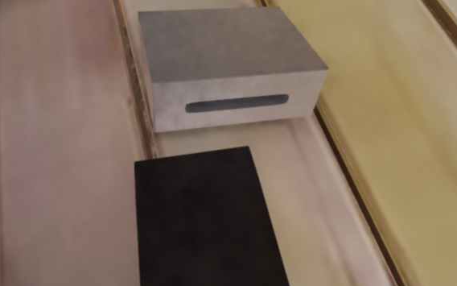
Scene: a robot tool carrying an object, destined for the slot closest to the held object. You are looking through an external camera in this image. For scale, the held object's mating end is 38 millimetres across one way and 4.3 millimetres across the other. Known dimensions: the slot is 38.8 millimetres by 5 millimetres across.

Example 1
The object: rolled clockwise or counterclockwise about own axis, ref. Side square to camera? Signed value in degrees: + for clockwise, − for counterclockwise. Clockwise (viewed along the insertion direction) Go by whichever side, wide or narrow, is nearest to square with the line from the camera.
+3
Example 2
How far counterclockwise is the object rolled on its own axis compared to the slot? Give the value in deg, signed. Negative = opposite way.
+6
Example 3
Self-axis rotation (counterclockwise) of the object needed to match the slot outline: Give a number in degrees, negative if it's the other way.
-6
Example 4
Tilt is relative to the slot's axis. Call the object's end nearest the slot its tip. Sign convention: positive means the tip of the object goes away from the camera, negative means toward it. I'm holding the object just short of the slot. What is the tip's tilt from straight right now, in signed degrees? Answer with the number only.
-2
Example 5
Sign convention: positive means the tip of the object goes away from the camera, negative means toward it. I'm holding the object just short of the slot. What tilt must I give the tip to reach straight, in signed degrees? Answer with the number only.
2
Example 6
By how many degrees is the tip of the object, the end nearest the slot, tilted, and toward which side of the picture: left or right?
4° to the right
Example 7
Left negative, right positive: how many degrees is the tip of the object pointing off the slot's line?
4°
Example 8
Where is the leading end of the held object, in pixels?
(192, 153)
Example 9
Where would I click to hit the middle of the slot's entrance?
(238, 103)
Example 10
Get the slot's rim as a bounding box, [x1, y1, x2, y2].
[184, 93, 290, 114]
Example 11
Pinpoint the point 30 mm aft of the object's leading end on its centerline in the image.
(207, 239)
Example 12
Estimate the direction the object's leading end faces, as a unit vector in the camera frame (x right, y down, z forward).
[-0.16, -0.74, 0.65]
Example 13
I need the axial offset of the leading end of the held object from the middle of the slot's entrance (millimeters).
15.4 mm
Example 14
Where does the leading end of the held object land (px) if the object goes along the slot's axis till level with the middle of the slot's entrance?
(183, 122)
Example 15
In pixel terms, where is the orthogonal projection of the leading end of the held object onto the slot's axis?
(252, 133)
